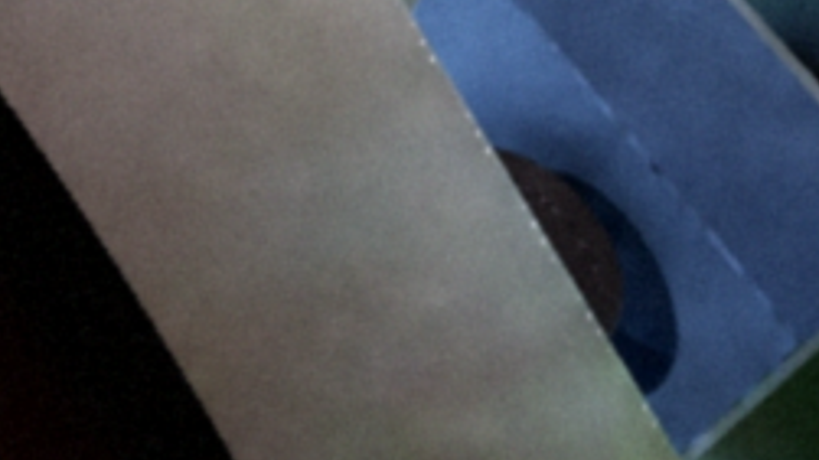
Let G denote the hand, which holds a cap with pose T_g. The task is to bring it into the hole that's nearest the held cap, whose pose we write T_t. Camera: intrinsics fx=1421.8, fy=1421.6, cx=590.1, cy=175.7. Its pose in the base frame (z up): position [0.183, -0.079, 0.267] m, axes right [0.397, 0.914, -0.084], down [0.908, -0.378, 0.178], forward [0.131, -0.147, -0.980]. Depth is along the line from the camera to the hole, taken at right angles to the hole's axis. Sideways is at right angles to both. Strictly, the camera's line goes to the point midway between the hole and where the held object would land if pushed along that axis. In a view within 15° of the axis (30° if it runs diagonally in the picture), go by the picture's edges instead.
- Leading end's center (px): [515, 254]
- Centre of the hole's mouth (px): [582, 285]
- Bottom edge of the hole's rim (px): [648, 395]
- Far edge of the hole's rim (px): [524, 318]
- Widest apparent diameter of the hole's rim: 255 px
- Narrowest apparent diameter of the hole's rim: 143 px
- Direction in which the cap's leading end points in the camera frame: [0.50, -0.50, 0.71]
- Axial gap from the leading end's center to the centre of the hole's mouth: 6.3 mm
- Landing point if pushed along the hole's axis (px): [548, 234]
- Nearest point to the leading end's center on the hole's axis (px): [548, 306]

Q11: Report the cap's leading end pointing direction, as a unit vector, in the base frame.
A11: [-0.16, 0.54, -0.83]

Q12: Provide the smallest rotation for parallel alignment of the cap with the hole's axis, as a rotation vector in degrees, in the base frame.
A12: [11, -7, -6]

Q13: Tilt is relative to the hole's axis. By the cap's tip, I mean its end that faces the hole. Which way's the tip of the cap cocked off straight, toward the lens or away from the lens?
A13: Away

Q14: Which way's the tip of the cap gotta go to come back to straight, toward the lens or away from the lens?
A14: Toward

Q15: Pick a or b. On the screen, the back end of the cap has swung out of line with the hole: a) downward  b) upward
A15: a

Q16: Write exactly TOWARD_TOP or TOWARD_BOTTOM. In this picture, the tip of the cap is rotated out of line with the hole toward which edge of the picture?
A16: TOWARD_TOP
